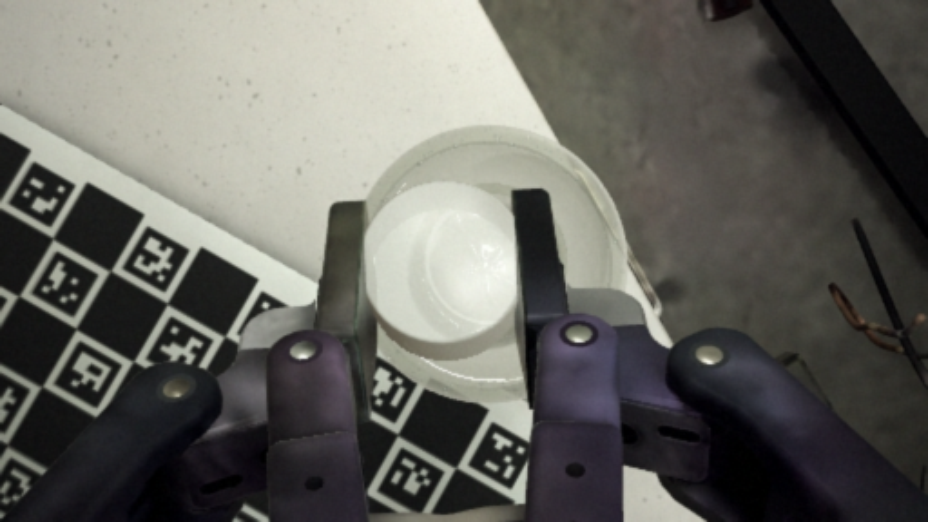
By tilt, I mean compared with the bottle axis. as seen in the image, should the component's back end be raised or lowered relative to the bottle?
it should be lowered.
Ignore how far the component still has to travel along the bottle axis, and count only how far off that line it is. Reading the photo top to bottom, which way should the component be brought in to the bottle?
Toward the top
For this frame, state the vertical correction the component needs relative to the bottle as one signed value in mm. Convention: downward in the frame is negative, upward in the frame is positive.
+4.7 mm
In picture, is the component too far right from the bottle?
No
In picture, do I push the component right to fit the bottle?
Yes
